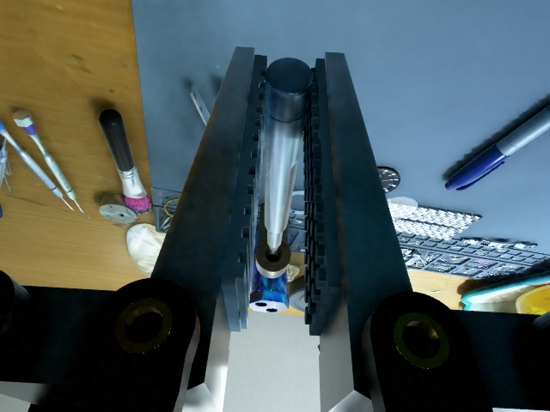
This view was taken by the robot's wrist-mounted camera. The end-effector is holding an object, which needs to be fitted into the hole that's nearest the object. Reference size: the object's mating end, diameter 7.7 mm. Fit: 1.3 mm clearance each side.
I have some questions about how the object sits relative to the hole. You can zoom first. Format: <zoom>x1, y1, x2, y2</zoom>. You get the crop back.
<zoom>210, 210, 310, 310</zoom>
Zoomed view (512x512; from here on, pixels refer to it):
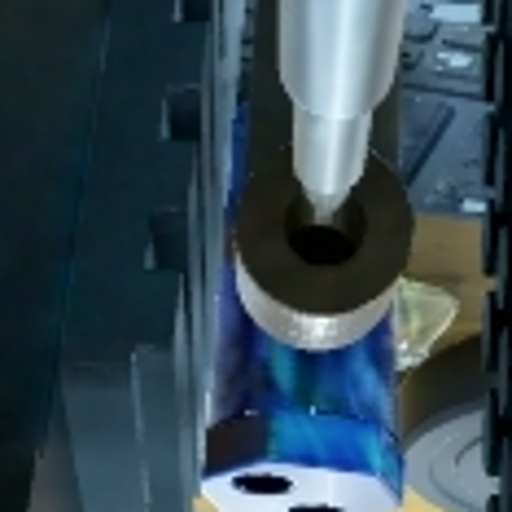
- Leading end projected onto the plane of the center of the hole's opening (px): (319, 236)
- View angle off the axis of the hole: 12°
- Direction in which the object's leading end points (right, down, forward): [-0.03, 0.40, 0.91]
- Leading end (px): (324, 209)
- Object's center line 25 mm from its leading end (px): (330, 139)
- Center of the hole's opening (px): (325, 224)
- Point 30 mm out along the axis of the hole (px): (335, 168)
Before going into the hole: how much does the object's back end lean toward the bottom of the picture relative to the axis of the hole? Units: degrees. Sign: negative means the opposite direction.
-4
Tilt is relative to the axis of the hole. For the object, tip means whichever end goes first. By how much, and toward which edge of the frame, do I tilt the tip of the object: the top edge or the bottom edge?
4° toward the top edge
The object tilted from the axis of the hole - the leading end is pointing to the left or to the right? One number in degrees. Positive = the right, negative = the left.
+1
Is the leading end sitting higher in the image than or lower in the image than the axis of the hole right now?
Lower
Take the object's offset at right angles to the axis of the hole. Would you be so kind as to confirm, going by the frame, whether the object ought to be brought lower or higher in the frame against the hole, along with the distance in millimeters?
Higher, 1 mm
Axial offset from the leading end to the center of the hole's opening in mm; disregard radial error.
Hard to tell from nearly end-on: probably 8 to 31 mm. A look from the side would settle it.
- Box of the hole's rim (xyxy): [284, 184, 366, 266]
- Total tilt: 4°
